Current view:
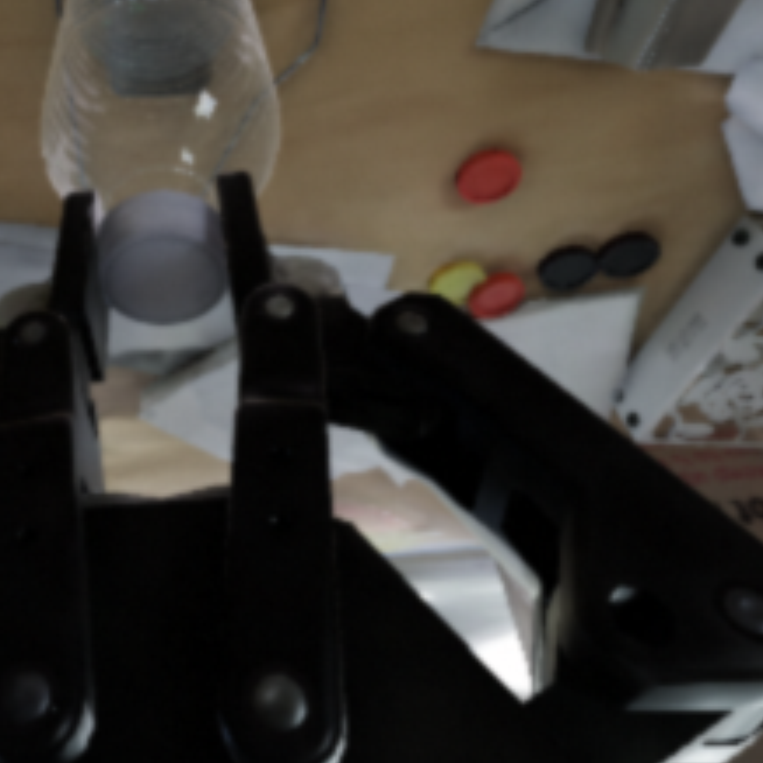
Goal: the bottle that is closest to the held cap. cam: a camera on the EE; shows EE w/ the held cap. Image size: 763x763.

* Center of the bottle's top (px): (161, 220)
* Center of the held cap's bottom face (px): (161, 243)
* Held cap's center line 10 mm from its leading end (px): (162, 275)
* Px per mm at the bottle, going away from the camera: 3.6
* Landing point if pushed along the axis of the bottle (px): (161, 214)
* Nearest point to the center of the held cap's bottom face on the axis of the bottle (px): (161, 249)
